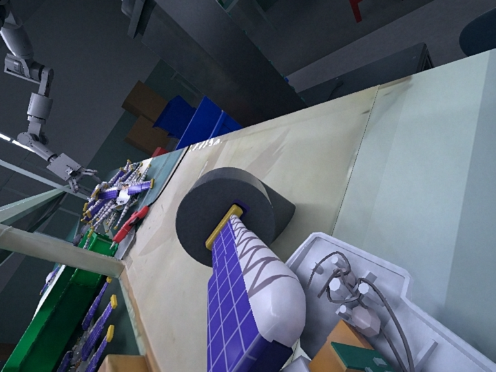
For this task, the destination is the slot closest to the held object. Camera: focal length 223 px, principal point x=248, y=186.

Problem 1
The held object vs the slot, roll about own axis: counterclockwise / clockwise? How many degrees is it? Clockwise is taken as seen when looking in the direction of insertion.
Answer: clockwise, 3°

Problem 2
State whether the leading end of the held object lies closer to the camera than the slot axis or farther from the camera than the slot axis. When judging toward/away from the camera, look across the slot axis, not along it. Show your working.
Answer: Leading end at x=223, y=225, slot at x=225, y=226
Gap along the axis ≈ 4.0 mm
Pushed straight in, it lands at x=223, y=223
Its miss has a component of 3.1 px closer to the camera
Scale that way ≈ 1.08 px/mm
Offset = 3.1 / 1.08 = 2.9 mm
Final answer: closer

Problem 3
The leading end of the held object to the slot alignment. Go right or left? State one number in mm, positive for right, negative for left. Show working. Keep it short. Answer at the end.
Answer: Leading end at x=223, y=225, slot at x=225, y=226
Gap along the axis ≈ 4.0 mm
Pushed straight in, it lands at x=223, y=223
Its miss has a component of 2.9 px left
Scale that way ≈ 1.18 px/mm
Offset = 2.9 / 1.18 = 2.5 mm
Final answer: 2.5

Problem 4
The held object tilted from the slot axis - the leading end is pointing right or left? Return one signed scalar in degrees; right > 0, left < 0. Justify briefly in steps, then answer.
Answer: Leading end at x=223, y=225
50 mm back along its center line: x=232, y=254
If it were straight, that would be at x=217, y=261
The difference has a component of 14.3 px right
At about 1.64 px/mm, that's 14.3 / 1.64 = 8.7 mm
Its tail end leans asin(8.7 / 50) = 10° that way, so its leading end points left
Final answer: -10

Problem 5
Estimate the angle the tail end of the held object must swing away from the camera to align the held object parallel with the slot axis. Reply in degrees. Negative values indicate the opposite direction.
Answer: 6

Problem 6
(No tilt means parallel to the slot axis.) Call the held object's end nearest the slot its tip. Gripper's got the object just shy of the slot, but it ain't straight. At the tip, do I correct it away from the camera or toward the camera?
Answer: Toward
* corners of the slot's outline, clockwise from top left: x=234, y=201, x=248, y=210, x=217, y=250, x=204, y=242
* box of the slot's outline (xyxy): [204, 201, 248, 250]
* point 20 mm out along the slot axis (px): x=224, y=238
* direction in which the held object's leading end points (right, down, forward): [-0.22, -0.19, 0.96]
